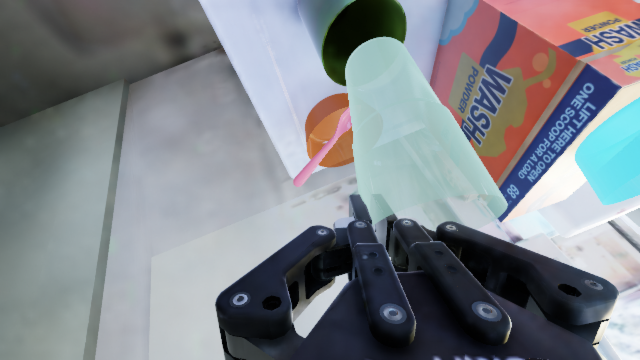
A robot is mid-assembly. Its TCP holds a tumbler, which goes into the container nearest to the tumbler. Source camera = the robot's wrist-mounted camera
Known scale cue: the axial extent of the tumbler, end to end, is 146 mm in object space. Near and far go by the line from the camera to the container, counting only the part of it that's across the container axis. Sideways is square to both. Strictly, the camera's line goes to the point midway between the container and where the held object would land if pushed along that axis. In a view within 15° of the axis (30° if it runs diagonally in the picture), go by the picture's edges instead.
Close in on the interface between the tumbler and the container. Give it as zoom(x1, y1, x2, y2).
zoom(310, 0, 640, 330)
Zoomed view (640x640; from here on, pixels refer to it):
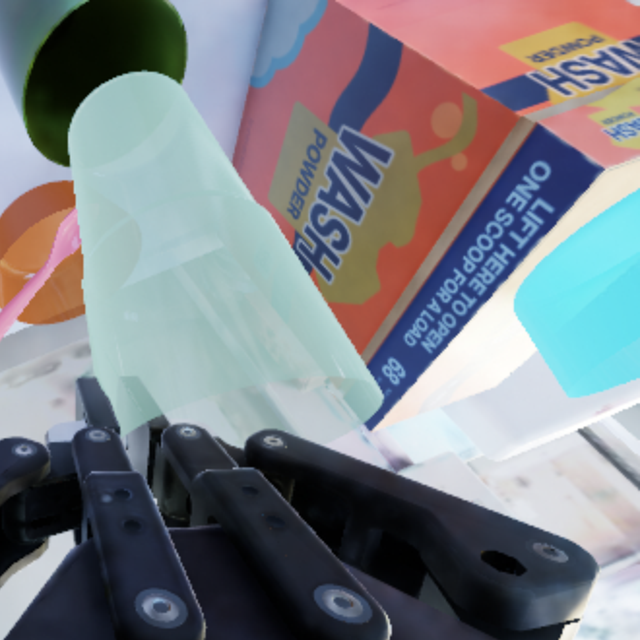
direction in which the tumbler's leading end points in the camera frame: [-0.12, -0.85, 0.51]
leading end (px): (127, 127)
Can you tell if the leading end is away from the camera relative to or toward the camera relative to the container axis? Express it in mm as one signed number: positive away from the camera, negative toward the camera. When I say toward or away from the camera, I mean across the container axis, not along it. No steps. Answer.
12.0
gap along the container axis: 14.0 mm
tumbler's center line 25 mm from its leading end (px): (140, 165)
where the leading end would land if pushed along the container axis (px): (113, 111)
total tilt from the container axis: 13 deg
